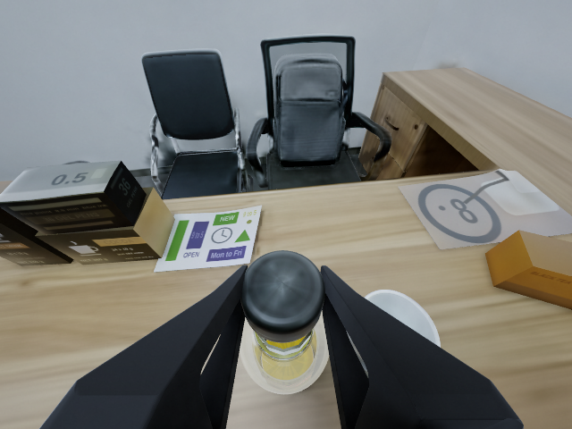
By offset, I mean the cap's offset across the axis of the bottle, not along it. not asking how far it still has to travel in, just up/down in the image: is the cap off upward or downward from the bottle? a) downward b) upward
b

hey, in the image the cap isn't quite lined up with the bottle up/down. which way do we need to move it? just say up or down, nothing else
down

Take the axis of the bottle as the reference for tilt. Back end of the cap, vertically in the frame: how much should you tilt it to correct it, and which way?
5°, down

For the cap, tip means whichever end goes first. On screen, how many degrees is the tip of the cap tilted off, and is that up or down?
5°, down

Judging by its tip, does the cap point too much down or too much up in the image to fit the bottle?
down
